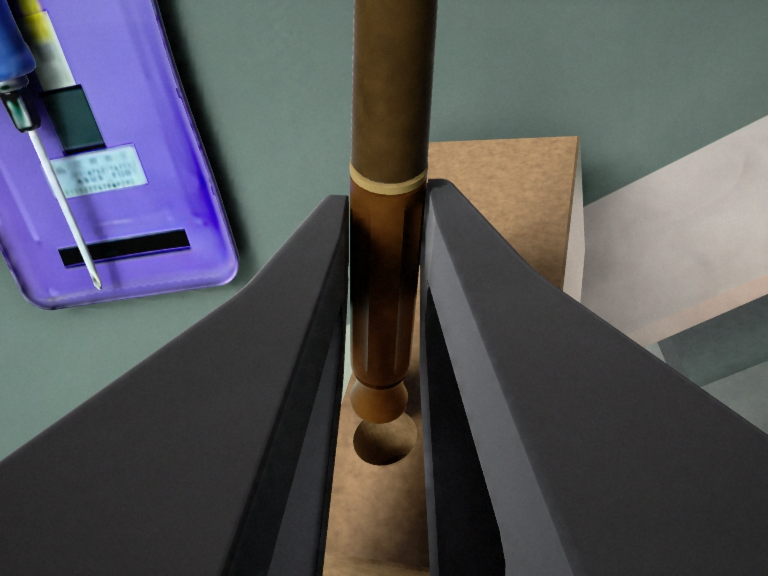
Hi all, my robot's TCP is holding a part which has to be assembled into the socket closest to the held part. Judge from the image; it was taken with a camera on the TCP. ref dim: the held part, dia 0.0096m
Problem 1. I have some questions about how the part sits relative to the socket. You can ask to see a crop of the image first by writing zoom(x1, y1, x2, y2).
zoom(210, 210, 470, 470)
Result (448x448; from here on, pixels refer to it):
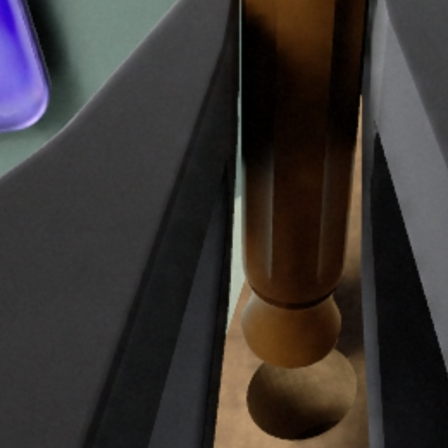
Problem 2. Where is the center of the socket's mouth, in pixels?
(301, 390)
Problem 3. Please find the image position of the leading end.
(290, 330)
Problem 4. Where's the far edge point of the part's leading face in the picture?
(276, 292)
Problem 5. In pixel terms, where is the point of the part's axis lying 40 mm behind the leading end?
(304, 11)
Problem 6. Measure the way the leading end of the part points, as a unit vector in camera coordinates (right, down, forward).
[-0.03, 0.70, 0.71]
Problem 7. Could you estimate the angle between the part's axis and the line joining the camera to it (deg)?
36.0°
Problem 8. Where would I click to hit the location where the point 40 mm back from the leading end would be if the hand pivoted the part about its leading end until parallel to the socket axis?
(171, 20)
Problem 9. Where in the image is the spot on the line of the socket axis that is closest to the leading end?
(288, 357)
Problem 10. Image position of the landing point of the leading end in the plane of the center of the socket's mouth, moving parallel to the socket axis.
(303, 363)
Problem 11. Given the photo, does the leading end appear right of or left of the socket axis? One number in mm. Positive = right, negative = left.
1.2
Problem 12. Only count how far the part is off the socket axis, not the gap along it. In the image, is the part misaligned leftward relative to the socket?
No
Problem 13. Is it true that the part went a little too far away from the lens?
Yes
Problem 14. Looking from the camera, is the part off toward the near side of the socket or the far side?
Far side
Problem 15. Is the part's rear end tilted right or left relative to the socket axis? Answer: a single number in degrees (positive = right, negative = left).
13.6
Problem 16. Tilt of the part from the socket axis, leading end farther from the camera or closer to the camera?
Farther
